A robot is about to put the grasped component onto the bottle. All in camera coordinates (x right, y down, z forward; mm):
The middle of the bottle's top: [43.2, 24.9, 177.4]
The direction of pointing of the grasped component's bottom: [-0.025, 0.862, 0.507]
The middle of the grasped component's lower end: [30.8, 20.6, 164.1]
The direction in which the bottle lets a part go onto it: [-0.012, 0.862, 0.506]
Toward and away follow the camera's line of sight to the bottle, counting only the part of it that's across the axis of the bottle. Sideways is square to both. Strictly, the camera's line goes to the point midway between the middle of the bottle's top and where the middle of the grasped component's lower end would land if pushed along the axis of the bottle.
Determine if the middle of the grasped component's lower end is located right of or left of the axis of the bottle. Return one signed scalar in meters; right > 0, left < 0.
-0.0095
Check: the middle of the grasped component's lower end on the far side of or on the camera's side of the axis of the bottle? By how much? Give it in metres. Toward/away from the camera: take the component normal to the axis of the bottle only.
0.0123 m to the camera's side
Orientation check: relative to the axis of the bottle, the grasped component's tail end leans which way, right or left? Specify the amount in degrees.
1° right
